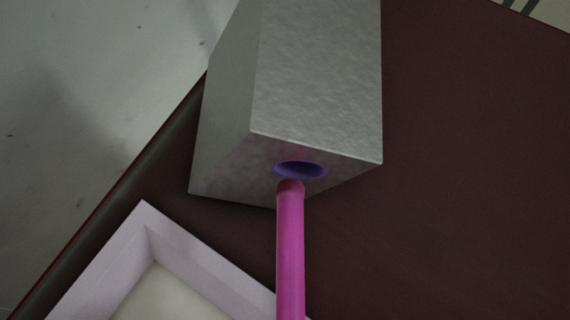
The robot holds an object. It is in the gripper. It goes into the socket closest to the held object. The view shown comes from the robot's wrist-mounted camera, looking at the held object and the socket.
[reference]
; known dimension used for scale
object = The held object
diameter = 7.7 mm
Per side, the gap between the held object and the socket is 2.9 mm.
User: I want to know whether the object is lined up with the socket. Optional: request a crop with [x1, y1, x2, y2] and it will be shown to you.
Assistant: [180, 120, 360, 300]
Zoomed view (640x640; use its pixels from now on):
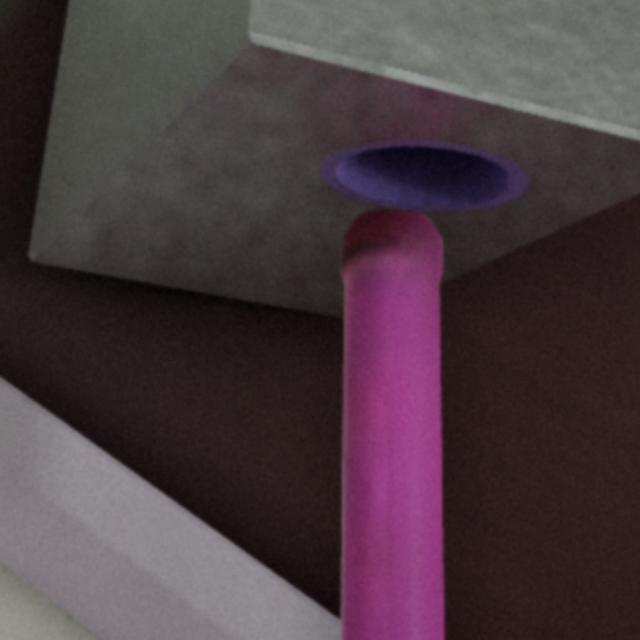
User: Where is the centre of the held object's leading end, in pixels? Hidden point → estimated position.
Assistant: (391, 221)
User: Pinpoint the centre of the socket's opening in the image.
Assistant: (423, 178)
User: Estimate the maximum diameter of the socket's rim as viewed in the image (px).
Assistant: 177
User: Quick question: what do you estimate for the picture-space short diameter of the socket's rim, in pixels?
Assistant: 59
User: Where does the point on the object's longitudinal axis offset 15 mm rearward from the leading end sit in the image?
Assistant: (391, 416)
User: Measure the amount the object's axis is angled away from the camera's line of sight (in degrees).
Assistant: 72
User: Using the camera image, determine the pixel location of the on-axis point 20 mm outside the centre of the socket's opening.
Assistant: (407, 441)
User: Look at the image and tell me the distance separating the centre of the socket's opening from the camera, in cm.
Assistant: 11.2 cm
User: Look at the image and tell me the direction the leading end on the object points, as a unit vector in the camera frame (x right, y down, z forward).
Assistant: [0.00, -0.93, 0.36]
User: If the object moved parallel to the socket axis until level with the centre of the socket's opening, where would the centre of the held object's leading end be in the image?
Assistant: (394, 184)
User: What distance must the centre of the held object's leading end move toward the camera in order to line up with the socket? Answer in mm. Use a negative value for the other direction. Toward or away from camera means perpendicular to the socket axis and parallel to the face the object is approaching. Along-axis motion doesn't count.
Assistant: +2.0
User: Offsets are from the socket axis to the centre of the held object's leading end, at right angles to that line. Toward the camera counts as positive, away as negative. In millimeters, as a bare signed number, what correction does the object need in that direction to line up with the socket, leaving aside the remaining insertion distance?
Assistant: 2.0
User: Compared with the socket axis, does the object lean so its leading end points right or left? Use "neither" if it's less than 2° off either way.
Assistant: Left
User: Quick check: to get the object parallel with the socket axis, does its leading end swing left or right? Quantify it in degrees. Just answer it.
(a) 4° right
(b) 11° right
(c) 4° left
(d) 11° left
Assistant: a
